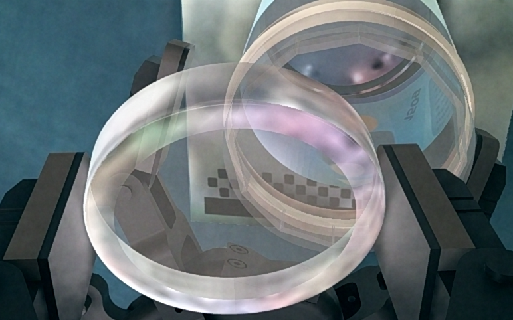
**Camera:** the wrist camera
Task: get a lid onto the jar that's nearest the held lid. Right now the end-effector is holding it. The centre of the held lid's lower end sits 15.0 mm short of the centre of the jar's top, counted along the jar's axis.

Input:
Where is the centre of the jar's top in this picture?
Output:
(344, 149)

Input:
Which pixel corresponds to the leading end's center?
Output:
(233, 185)

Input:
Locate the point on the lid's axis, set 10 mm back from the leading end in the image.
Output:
(235, 221)

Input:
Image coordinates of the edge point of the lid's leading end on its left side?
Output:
(90, 184)

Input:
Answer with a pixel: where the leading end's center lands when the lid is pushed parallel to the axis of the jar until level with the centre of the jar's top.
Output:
(242, 149)

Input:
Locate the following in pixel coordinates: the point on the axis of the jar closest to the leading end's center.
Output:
(344, 185)

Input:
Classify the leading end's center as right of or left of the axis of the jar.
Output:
Left

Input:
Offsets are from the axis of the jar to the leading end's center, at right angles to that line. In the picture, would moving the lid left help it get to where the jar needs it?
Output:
No

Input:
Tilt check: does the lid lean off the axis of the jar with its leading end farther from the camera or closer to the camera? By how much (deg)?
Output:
11° closer

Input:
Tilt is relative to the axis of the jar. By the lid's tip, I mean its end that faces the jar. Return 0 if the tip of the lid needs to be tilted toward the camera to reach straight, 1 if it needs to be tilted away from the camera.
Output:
1

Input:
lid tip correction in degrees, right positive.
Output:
10

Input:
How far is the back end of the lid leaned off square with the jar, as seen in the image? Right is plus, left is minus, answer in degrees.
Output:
10°

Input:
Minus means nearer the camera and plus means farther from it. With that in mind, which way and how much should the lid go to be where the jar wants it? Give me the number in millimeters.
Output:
-3.0 mm

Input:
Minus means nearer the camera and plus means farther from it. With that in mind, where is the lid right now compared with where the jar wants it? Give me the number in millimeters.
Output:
+3.0 mm

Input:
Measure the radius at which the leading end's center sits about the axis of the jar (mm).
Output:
21.4
